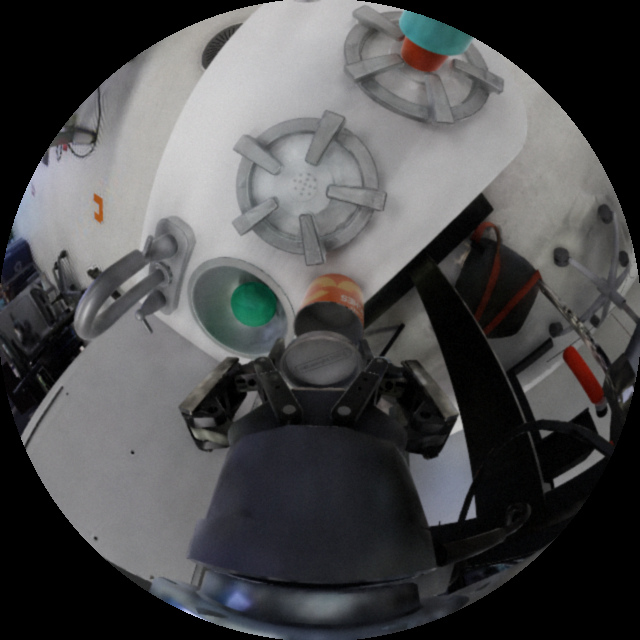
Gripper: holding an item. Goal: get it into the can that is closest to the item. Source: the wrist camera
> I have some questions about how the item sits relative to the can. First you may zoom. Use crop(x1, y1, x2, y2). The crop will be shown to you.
crop(260, 280, 420, 440)
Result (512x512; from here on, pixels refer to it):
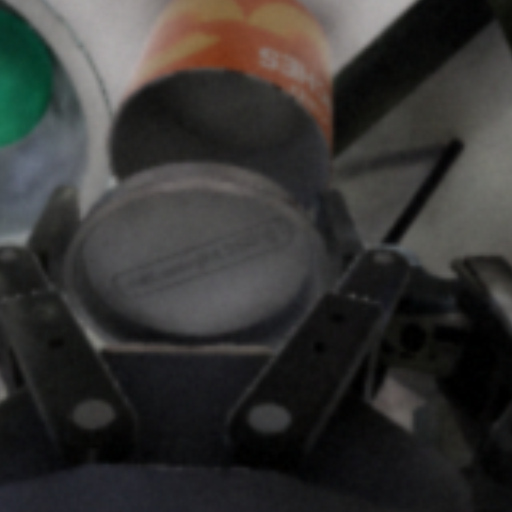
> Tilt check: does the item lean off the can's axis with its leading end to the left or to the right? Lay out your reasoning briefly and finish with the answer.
Leading end at (197, 258)
10 mm back along its center line: (196, 287)
If it were straight, that would be at (190, 288)
The difference has a component of 6.0 px to the right
At about 4.15 px/mm, that's 6.0 / 4.15 = 1.4 mm
Its tail end leans asin(1.4 / 10) = 8° that way, so its leading end points to the left
So: Left
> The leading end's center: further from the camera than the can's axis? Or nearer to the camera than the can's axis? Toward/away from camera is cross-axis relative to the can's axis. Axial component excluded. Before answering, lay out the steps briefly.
Leading end at (197, 258), can at (217, 163)
Gap along the axis ≈ 33.6 mm
Pushed straight in, it lands at (215, 173)
Its miss has a component of 9.6 px further from the camera
Scale that way ≈ 2.66 px/mm
Offset = 9.6 / 2.66 = 3.6 mm
So: Further
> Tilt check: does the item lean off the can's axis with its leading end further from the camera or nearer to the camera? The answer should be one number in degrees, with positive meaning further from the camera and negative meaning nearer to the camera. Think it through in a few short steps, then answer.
If it were straight, the item would be seen about 48° from end-on
It's seen about 44° from end-on
Its tail end leans 48 - 44 = 4° nearer to the camera, so its leading end points further from the camera
So: 4
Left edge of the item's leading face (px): (77, 244)
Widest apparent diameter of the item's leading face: 239 px
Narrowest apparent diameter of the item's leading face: 173 px
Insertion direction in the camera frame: [0.16, -0.59, 0.79]
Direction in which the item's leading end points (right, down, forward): [0.01, -0.55, 0.84]
